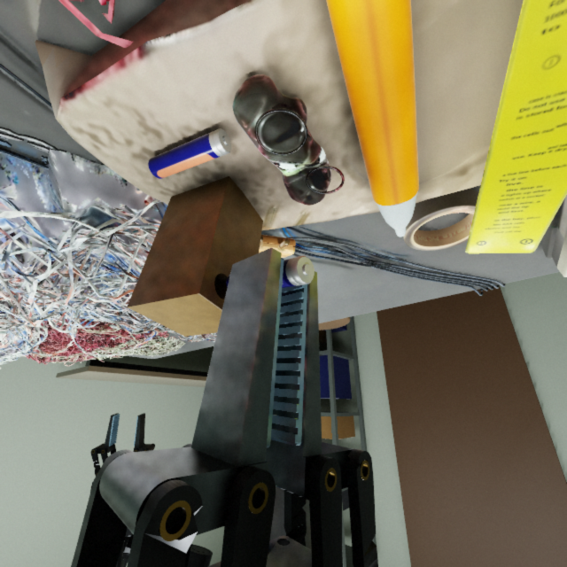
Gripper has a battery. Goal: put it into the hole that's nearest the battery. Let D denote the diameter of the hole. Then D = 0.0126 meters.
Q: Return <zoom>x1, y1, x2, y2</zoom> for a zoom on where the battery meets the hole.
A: <zoom>170, 260, 270, 360</zoom>
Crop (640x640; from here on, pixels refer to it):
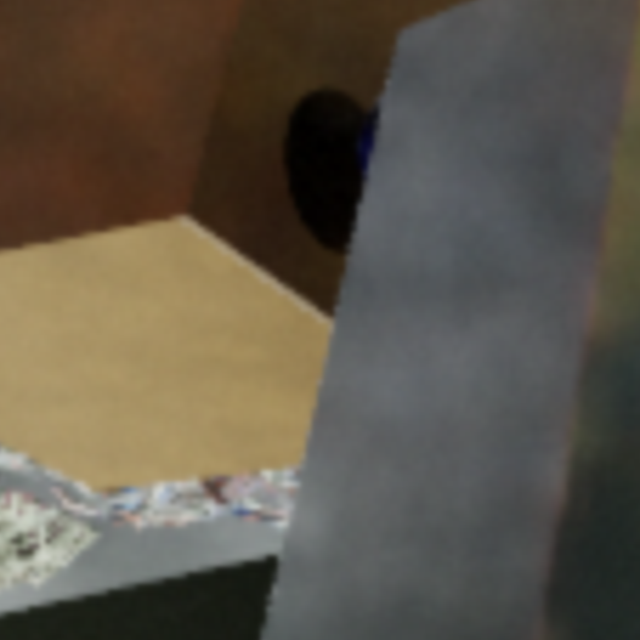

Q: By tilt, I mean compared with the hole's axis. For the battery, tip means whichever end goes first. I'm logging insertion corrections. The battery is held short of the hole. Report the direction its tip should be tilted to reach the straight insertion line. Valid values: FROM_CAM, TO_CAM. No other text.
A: TO_CAM

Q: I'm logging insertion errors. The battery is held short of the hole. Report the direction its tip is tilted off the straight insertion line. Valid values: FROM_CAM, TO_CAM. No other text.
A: FROM_CAM

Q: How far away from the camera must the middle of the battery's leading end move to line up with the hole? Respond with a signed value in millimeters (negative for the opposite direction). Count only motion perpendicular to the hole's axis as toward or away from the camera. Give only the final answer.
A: -1

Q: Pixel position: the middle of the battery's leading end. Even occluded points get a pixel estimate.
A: [415, 155]

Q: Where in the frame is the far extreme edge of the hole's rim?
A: [386, 161]

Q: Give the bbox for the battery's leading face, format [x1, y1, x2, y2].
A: [355, 85, 472, 225]

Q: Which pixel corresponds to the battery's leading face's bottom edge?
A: [429, 224]

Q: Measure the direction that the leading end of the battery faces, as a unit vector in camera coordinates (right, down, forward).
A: [-0.70, 0.12, 0.71]

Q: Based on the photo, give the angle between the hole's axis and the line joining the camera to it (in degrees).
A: 54.8°

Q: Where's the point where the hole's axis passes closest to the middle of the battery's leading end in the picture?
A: [411, 157]

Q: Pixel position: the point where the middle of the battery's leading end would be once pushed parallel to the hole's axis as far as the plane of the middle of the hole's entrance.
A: [343, 169]

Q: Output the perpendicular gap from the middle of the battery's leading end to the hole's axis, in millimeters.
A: 1 mm
